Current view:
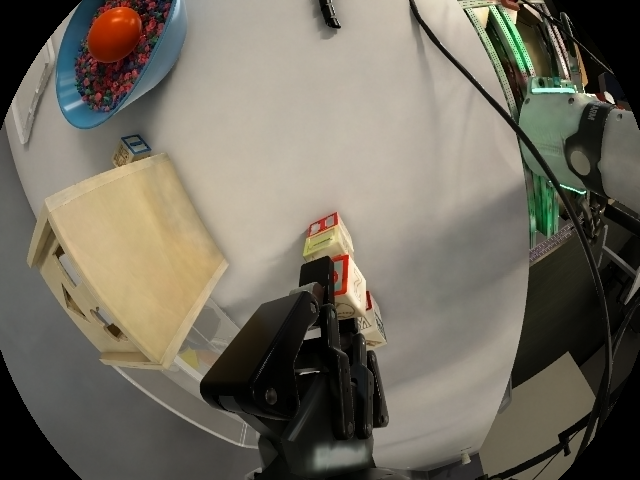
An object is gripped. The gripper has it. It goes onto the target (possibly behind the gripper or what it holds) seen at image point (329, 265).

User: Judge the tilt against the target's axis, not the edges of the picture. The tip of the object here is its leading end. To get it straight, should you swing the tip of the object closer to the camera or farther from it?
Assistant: farther
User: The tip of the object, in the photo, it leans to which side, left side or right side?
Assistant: right
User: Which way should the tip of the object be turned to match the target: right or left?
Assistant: Left
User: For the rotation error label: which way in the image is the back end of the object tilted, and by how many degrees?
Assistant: Left, 6°
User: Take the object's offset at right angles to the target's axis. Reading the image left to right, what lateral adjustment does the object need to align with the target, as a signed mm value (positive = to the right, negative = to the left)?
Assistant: -6 mm
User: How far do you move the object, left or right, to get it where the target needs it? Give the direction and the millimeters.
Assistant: 6 mm left
